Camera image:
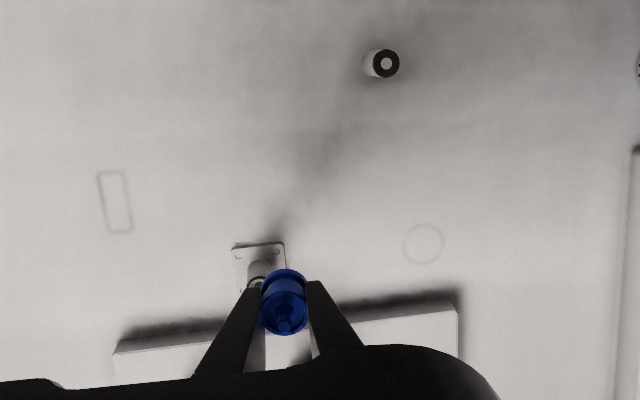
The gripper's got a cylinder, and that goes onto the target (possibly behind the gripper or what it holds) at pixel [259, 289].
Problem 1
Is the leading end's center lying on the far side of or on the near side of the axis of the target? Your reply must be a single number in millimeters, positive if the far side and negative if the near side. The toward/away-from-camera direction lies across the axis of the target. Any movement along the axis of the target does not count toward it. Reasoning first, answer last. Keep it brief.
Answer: Leading end at (285, 290), target at (259, 289)
Gap along the axis ≈ 6.5 mm
Pushed straight on, it lands at (284, 282)
Its miss has a component of 5.9 px to the near side
Scale that way ≈ 3.02 px/mm
Offset = 5.9 / 3.02 = 2.0 mm
Answer: -2.0

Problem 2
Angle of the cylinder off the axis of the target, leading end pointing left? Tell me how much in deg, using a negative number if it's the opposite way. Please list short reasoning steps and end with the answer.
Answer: Leading end at (285, 290)
20 mm back along its center line: (284, 323)
If it were straight, that would be at (288, 323)
The difference has a component of 4.4 px left
At about 3.88 px/mm, that's 4.4 / 3.88 = 1.1 mm
Its rear end leans asin(1.1 / 20) = 3° that way, so its leading end points right
Answer: -3

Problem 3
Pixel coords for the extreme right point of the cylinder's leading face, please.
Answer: (309, 289)

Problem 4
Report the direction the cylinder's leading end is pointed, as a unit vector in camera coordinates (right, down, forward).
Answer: [-0.05, -0.25, 0.97]

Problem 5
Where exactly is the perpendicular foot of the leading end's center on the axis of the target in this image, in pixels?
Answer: (259, 298)
